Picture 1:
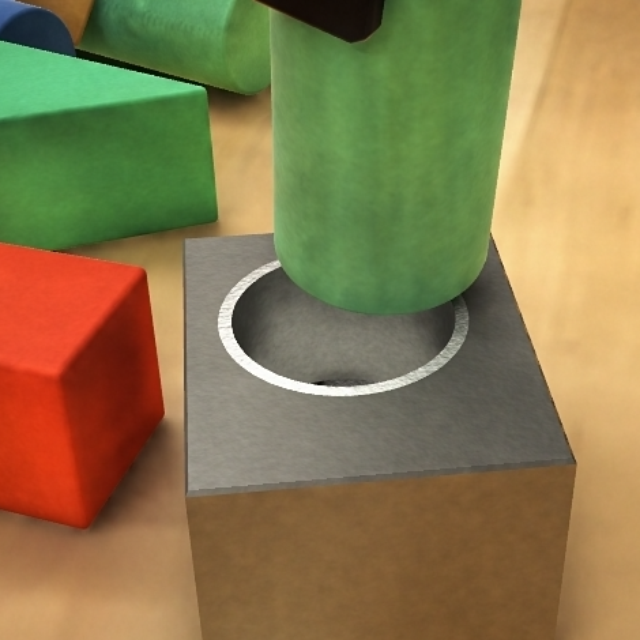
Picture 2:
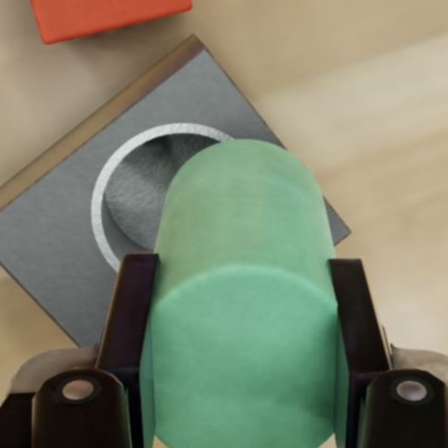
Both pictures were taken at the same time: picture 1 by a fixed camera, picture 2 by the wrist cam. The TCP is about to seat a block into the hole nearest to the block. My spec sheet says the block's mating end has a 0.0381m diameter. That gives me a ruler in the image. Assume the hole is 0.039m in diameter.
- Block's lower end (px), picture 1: x=381, y=243
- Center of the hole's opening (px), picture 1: x=343, y=316
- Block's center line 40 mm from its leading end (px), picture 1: x=391, y=52
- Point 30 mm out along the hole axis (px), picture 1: x=340, y=164
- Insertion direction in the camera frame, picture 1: [0.01, 0.80, 0.60]
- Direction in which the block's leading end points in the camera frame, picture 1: [-0.03, 0.70, 0.71]
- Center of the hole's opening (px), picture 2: x=183, y=212
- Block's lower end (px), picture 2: x=245, y=215
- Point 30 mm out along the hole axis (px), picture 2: x=190, y=247
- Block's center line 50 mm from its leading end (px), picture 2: x=244, y=309
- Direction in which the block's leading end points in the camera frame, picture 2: [-0.07, -0.35, 0.93]
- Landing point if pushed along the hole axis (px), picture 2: x=241, y=207
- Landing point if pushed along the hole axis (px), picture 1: x=380, y=275
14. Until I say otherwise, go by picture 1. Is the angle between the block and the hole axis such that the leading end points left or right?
Left
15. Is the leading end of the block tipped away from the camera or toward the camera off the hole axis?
Away
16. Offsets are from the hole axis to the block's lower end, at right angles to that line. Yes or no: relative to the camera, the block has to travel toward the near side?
Yes
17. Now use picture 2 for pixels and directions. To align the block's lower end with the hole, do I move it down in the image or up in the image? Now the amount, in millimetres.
Down, 0.5 mm
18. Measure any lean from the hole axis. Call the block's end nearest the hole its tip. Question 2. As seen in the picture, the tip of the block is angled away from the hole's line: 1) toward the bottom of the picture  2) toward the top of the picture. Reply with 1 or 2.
2
